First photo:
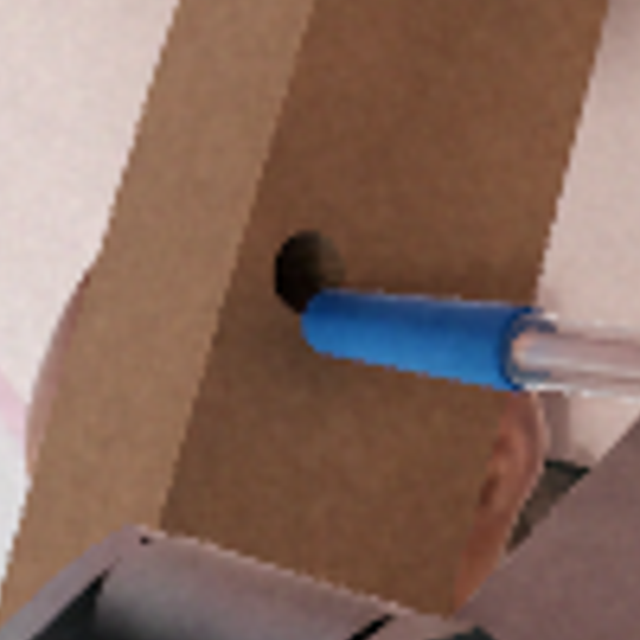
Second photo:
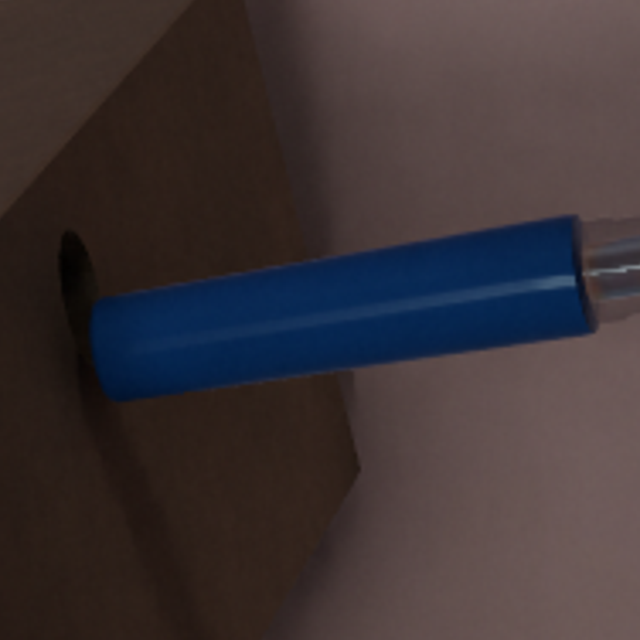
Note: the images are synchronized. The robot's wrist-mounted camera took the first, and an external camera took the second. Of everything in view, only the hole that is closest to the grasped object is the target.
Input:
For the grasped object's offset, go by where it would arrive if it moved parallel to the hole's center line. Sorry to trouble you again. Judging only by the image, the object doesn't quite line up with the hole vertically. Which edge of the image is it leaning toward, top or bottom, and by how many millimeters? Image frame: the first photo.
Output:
Bottom, 6.3 mm
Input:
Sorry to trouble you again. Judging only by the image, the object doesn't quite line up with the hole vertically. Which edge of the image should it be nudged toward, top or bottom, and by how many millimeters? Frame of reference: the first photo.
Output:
Top, 6.3 mm
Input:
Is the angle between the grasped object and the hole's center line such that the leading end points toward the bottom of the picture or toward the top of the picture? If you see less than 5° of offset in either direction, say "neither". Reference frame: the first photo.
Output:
neither
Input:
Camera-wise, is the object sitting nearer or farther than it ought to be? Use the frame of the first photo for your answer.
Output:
farther
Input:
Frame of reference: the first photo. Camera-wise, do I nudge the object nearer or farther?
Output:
nearer
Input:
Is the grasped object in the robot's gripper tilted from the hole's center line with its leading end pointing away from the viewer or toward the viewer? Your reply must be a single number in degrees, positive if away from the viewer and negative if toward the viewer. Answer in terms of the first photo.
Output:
-2
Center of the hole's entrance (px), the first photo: (309, 273)
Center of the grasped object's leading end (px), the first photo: (325, 321)
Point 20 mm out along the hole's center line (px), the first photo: (393, 280)
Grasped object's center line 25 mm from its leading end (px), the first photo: (440, 337)
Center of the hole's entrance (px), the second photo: (81, 297)
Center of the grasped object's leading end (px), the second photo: (101, 351)
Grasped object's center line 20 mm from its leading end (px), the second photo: (336, 313)
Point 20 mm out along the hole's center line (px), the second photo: (312, 252)
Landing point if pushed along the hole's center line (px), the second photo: (77, 356)
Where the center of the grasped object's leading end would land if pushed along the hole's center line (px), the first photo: (317, 319)
